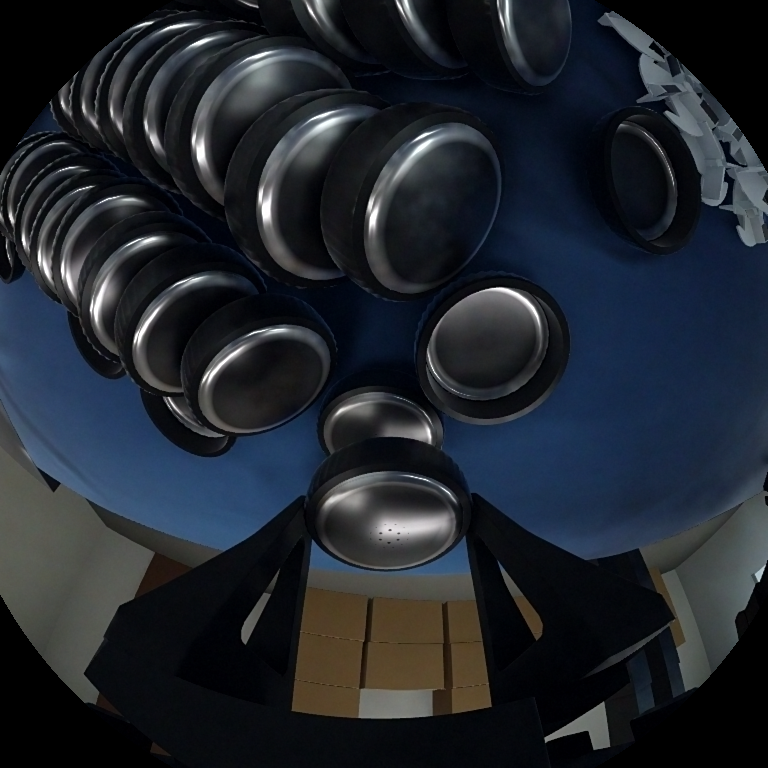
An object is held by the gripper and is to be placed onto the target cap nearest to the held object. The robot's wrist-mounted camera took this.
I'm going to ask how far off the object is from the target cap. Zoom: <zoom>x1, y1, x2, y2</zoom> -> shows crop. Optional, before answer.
<zoom>260, 340, 510, 590</zoom>
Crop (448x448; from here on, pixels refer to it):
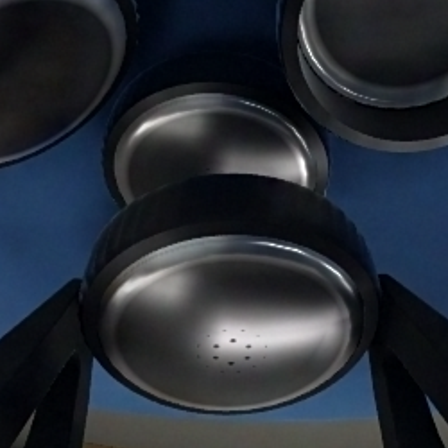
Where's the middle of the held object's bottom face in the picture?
(229, 290)
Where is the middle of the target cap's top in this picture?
(213, 189)
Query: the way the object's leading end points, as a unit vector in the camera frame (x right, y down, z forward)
[-0.02, -0.37, 0.93]
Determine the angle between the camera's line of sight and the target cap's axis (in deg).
43°
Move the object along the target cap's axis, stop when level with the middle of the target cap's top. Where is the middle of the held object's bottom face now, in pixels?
(233, 196)
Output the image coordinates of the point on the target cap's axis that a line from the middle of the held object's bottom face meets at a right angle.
(206, 282)
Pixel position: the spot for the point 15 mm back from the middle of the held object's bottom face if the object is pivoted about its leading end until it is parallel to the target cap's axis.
(226, 354)
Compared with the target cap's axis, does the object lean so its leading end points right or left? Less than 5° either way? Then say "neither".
neither
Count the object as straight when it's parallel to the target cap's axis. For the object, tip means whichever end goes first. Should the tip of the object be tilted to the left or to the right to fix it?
The tip should be tilted to the right.
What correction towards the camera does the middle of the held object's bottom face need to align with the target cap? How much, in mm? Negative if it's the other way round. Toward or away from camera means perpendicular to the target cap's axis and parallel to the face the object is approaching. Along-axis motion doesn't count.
2.1
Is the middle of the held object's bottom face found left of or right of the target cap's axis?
Right
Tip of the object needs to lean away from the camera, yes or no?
No
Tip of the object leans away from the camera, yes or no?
Yes
